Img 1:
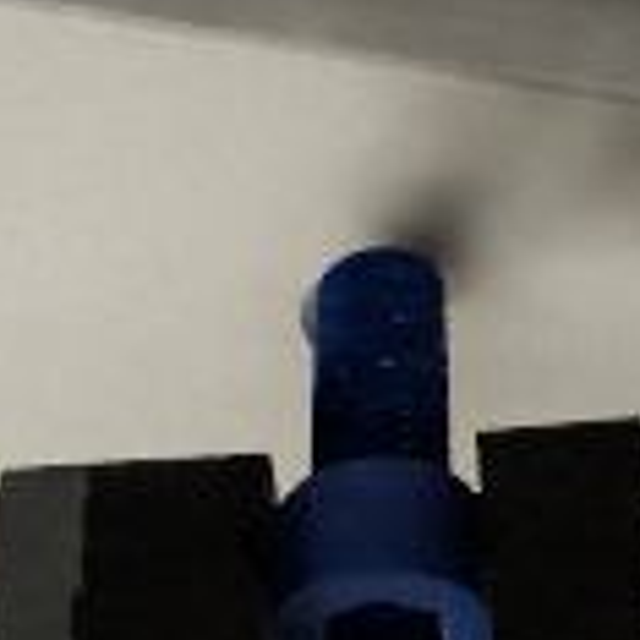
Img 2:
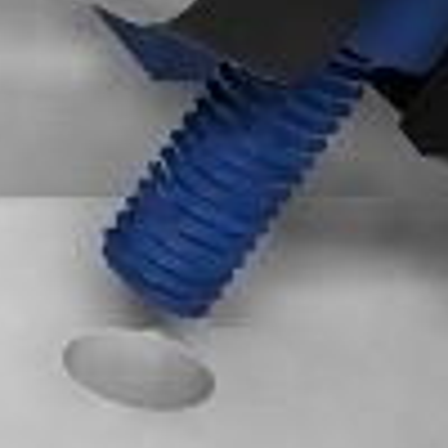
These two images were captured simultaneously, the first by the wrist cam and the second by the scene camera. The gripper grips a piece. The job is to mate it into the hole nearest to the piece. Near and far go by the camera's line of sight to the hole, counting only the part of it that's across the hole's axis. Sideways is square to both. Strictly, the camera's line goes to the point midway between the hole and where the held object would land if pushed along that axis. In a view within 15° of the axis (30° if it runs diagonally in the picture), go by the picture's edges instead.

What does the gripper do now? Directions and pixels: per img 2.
Tilt the piece's rear end 21° left and 7° towards the camera, pivoting on its leading end. Shift the piece 7 mm towards the camera. Then slide it straight in.
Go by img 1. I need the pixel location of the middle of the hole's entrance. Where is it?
x=362, y=331
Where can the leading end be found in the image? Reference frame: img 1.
x=380, y=289
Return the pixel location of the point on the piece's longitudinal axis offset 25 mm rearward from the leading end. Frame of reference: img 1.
x=381, y=595
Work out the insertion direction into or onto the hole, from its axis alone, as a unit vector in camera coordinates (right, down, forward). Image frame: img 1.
[0.28, -0.56, 0.78]
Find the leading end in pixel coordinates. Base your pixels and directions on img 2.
x=152, y=277
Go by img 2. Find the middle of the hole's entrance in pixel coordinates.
x=138, y=367
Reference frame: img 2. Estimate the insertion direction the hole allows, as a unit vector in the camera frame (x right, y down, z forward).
[-0.10, 0.90, 0.42]
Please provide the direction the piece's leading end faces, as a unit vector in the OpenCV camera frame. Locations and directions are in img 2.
[-0.47, 0.81, 0.37]
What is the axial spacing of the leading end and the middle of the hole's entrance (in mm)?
3 mm
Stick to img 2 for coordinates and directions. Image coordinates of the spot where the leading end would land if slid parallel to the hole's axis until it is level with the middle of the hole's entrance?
x=145, y=313
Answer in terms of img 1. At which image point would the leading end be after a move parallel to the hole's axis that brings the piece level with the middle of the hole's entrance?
x=396, y=264
